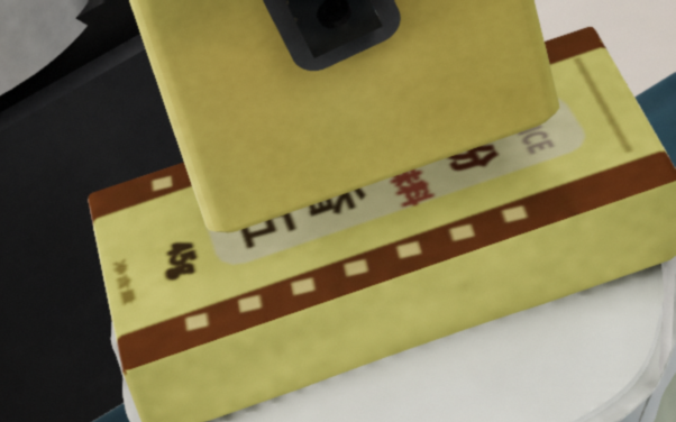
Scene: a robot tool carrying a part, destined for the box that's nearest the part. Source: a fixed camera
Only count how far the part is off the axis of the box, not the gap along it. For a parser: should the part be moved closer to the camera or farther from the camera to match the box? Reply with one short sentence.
It should be moved closer to the camera.
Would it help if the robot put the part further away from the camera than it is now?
No
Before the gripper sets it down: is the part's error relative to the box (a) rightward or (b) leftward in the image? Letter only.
a
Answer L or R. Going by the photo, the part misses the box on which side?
R
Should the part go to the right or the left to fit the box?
It should go to the left.
